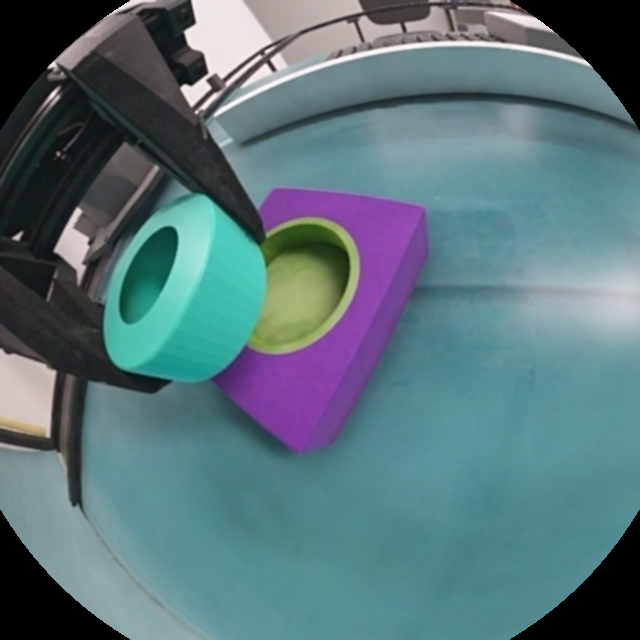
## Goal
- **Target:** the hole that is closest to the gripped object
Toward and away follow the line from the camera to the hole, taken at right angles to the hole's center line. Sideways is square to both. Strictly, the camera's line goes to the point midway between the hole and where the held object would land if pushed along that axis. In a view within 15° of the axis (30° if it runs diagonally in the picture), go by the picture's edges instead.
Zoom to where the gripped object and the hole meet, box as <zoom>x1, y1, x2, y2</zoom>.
<zoom>90, 180, 410, 500</zoom>
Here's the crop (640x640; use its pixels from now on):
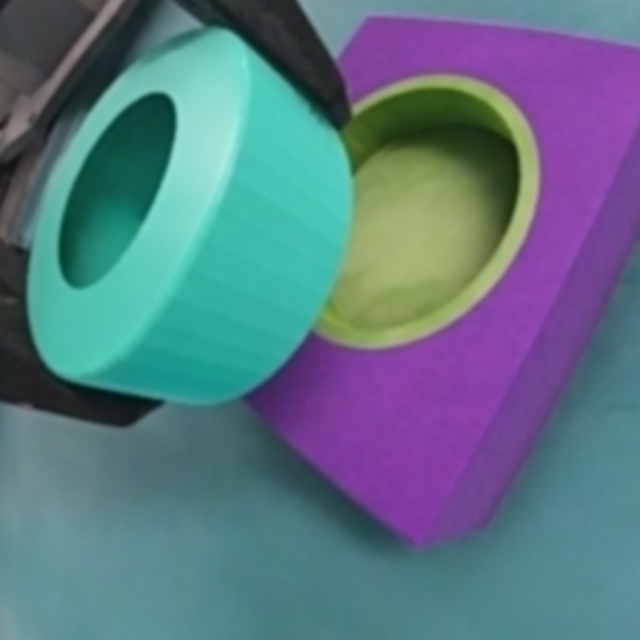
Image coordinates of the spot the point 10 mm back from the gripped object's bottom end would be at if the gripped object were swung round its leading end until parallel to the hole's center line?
[164, 213]
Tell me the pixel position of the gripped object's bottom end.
[221, 243]
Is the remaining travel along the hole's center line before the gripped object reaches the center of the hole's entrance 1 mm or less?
no
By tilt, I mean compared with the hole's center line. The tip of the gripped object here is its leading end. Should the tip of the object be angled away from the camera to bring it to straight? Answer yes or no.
no
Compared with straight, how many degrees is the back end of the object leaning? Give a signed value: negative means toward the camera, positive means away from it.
-4°
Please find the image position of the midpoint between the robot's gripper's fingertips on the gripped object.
[200, 245]
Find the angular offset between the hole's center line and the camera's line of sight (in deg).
43°
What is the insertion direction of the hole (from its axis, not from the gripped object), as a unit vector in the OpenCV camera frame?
[0.40, 0.32, 0.86]
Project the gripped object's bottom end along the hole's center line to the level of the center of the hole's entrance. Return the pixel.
[316, 291]
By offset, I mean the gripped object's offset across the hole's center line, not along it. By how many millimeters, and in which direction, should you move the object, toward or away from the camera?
1.9 mm toward the camera
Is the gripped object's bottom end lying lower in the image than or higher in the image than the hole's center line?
lower
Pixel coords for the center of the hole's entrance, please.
[389, 196]
